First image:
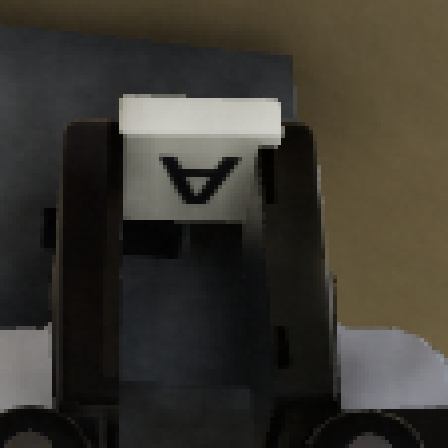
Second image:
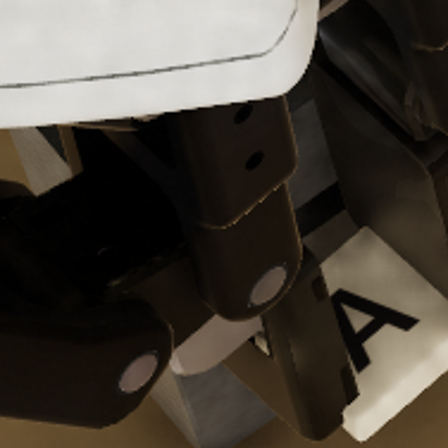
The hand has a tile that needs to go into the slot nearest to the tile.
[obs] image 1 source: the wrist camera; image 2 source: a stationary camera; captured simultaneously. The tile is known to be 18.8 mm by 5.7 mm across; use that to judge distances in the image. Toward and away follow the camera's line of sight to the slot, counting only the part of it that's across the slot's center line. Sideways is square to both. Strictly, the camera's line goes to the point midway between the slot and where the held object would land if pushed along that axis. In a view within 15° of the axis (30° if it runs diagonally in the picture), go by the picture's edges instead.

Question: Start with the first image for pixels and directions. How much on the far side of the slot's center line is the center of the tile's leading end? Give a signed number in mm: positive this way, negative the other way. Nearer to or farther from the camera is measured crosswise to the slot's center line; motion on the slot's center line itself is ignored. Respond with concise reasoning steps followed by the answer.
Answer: The first image: leading end at (193, 204), slot at (115, 234)
The second image: leading end at (311, 284), slot at (339, 196)
Let g be the gap along the axis, d the offset away from the first image's camera, and s the offset to the right in the first image
s ≈ 8.8 mm
In the first image it looks 5.7 mm out along the axis: 0.54 g + 0.84 d - 0.04 s = 5.7
In the second image it looks 5.6 mm out along the axis: 0.87 g + 0.45 d - 0.2 s = 5.6
Solving: g = 7.1 mm, d = 2.6 mm
Answer: 2.6

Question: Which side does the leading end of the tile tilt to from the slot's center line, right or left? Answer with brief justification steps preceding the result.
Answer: Leading end at (193, 204)
10 mm back along its center line: (197, 159)
If it were straight, that would be at (206, 159)
The difference has a component of 9.3 px left
At about 8.3 px/mm, that's 9.3 / 8.3 = 1.1 mm
Its back end leans asin(1.1 / 10) = 6° that way, so its leading end points right
Answer: Right
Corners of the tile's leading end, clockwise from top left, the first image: (119, 184), (265, 188), (267, 224), (118, 221)
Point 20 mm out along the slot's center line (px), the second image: (438, 310)
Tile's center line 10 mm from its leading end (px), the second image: (368, 336)
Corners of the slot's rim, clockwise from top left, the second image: (266, 229), (402, 136), (410, 164), (275, 257)
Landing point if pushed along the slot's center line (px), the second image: (276, 244)
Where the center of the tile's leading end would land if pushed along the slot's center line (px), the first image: (184, 234)

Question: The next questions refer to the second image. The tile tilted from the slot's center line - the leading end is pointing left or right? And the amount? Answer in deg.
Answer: 6° left

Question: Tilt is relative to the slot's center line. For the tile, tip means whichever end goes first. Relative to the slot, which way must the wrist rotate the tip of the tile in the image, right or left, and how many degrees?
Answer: Right, 6 degrees
